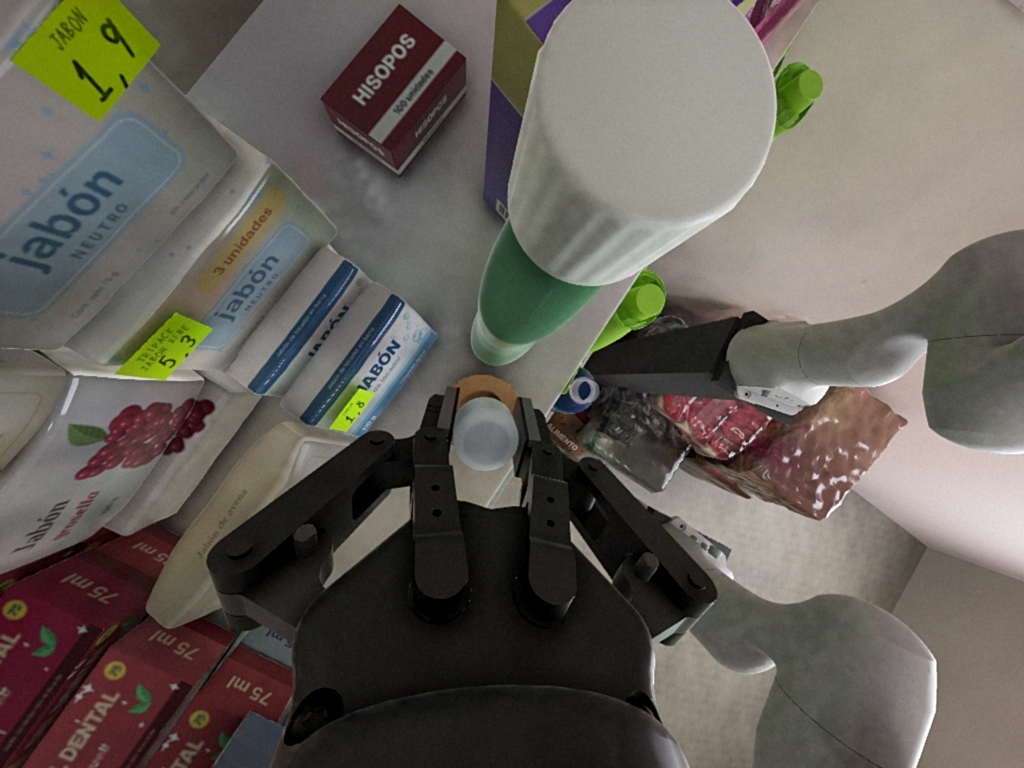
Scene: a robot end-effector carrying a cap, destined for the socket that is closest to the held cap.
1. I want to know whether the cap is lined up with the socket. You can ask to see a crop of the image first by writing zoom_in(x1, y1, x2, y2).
zoom_in(420, 370, 530, 480)
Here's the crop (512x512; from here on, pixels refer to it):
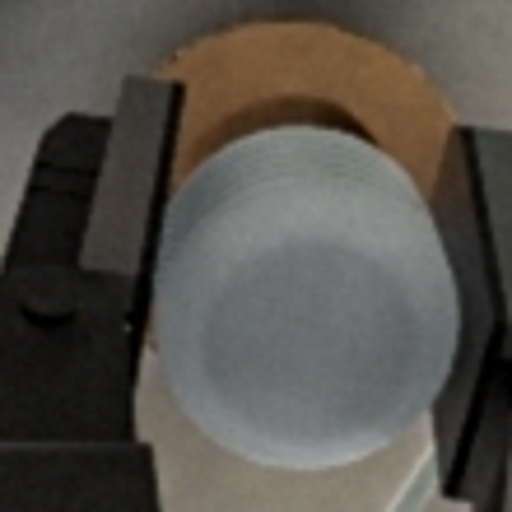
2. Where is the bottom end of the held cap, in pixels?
(297, 259)
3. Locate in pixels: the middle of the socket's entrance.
(289, 211)
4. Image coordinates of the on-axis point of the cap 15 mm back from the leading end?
(303, 310)
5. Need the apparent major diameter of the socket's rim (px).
239
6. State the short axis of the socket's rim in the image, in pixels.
231
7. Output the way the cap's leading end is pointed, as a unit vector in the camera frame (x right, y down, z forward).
[-0.13, -0.22, 0.97]
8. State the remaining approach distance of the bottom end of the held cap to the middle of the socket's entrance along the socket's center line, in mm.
Can't tell exactly from nearly end-on: probably 25 to 47 mm. A side view would settle it.
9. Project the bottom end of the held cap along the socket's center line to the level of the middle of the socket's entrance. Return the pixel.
(277, 220)
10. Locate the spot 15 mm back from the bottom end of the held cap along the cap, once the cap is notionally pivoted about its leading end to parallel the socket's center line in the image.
(307, 280)
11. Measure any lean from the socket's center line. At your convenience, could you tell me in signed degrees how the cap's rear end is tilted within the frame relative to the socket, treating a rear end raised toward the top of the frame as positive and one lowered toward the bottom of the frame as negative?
-12°
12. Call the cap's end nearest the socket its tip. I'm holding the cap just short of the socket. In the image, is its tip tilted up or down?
Up
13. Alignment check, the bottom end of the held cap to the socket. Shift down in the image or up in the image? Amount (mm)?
1.1 mm up
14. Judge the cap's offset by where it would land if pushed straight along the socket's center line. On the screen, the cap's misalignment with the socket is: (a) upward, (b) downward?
(b) downward
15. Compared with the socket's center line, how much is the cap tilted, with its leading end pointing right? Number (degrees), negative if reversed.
1
